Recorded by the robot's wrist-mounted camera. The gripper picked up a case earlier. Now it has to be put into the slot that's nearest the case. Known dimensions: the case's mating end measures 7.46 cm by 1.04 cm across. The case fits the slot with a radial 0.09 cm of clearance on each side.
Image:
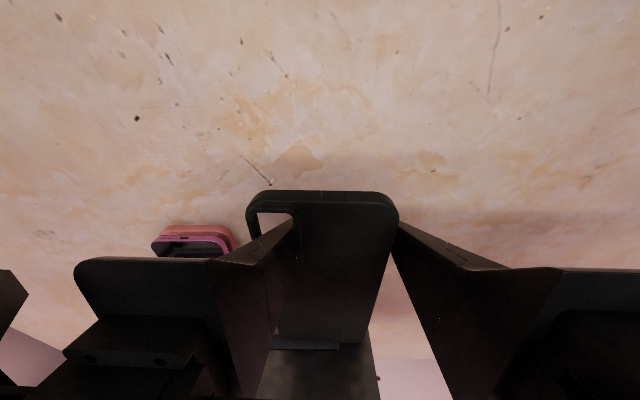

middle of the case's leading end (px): (321, 335)
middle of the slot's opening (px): (296, 342)
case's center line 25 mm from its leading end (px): (321, 322)
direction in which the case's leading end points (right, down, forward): [0.01, 0.83, 0.55]
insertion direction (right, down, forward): [0.03, 0.83, 0.56]
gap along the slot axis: 5.0 mm
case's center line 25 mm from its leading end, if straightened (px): (320, 322)
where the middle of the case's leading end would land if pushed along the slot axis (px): (321, 337)
